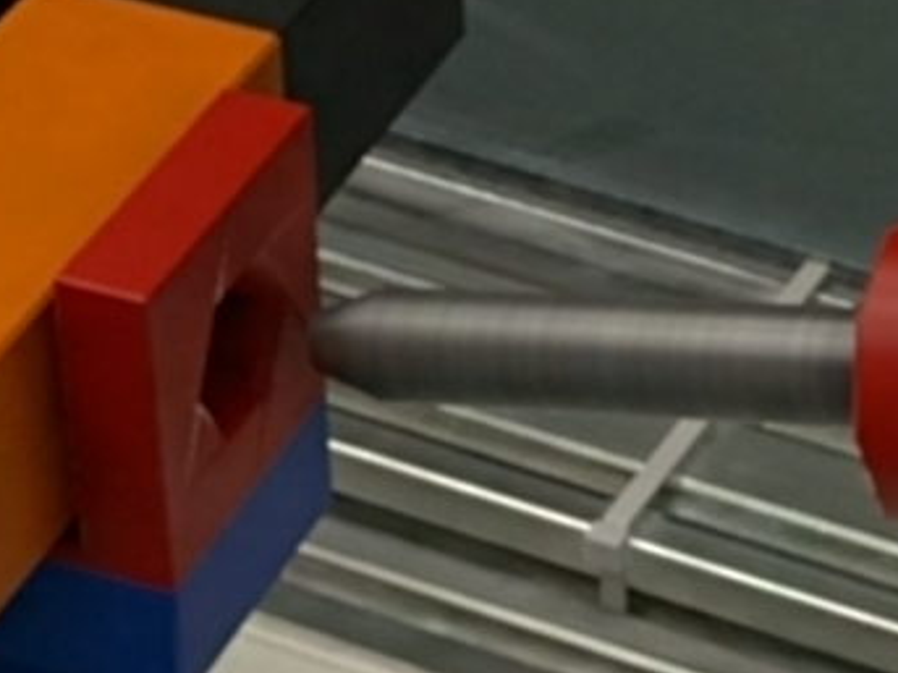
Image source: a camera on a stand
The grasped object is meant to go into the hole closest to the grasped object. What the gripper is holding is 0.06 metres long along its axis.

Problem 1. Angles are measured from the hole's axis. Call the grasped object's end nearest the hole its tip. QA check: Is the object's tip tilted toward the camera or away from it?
The tip is tilted 9° away from the camera.
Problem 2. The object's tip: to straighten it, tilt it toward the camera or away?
Toward, by 9°.
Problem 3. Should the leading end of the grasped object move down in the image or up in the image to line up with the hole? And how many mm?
down, 1.3 mm
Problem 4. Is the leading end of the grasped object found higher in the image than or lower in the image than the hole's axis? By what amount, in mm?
higher, 1.3 mm
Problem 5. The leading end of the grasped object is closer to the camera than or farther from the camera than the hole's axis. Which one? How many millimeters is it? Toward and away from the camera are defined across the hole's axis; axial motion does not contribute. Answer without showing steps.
farther, 4.8 mm
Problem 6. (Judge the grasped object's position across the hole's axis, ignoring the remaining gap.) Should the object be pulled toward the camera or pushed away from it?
pulled
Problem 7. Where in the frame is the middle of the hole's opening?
[242, 348]
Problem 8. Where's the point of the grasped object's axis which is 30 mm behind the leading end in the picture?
[865, 368]
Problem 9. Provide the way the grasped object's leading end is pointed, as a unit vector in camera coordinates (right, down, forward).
[-0.95, -0.06, 0.32]
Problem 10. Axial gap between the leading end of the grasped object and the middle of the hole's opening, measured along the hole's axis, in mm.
1.9 mm
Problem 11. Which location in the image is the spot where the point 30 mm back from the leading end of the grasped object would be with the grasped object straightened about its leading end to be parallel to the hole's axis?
[873, 482]
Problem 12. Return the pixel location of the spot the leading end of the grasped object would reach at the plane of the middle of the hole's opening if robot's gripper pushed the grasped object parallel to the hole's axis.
[284, 332]
